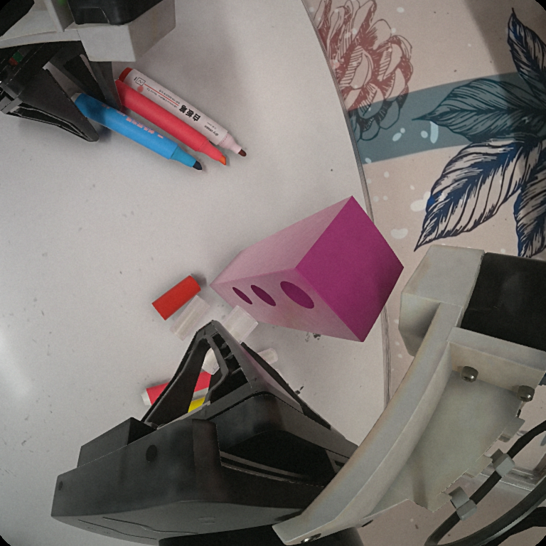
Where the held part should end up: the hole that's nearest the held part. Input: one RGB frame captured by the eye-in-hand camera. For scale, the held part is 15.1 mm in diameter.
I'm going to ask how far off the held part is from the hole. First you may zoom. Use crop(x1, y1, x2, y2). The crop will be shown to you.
crop(160, 260, 310, 410)
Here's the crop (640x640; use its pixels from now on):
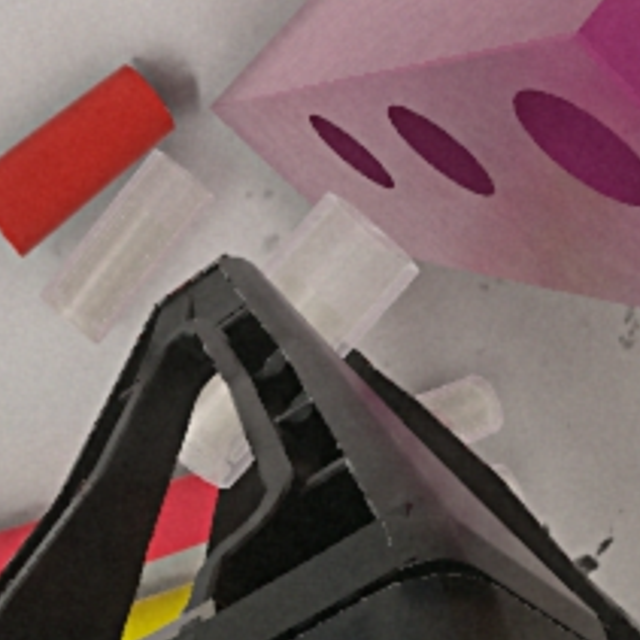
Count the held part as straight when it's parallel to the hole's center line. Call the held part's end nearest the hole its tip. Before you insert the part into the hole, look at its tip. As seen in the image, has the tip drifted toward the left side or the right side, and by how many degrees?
The right side, 2 degrees
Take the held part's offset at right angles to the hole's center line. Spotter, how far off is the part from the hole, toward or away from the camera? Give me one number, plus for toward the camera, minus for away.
-7 mm
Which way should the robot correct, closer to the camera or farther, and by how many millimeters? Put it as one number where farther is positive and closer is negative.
-7 mm
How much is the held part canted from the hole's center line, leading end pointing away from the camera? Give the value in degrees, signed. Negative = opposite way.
-4
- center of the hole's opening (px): (440, 151)
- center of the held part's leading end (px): (373, 231)
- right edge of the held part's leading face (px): (419, 271)
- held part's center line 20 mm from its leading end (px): (267, 352)
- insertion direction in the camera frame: [0.60, -0.72, 0.35]
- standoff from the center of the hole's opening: 12 mm
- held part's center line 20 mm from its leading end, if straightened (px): (270, 355)
